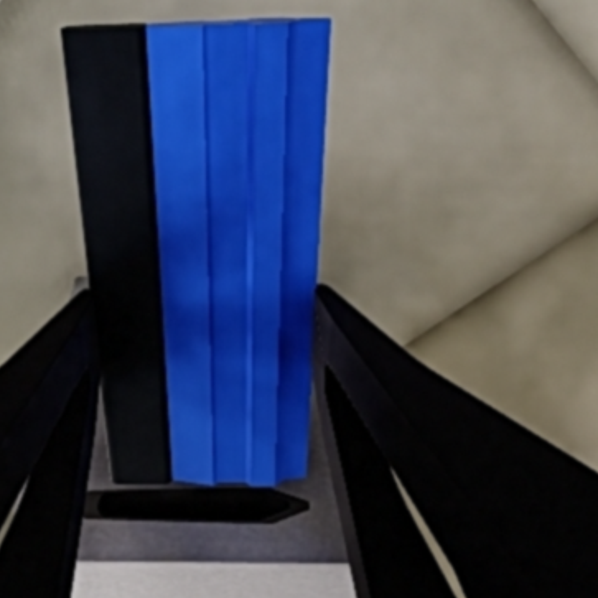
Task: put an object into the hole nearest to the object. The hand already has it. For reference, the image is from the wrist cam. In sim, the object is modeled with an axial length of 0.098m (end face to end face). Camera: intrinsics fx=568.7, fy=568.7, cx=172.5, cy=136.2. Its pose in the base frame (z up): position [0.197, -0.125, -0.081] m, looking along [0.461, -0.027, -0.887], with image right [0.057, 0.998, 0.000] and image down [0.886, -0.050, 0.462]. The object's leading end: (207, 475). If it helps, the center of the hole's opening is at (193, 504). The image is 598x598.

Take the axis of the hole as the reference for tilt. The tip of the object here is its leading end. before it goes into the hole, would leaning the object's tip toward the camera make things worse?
yes
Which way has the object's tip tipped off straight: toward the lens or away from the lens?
Toward the lens, by 7°.
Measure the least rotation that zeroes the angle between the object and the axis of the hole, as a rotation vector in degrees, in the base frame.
[0, 7, 0]
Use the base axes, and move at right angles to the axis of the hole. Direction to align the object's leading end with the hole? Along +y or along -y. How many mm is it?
3 mm -y
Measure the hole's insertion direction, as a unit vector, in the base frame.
[1.00, -0.02, 0.00]
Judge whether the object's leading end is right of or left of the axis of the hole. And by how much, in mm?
3 mm right
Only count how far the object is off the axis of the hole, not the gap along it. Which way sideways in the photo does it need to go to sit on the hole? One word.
left
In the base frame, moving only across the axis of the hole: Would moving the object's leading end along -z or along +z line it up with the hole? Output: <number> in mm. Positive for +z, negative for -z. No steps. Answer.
0
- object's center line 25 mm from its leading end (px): (204, 385)
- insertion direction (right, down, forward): [0.04, 0.89, 0.46]
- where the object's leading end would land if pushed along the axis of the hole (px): (207, 505)
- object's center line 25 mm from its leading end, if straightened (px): (205, 397)
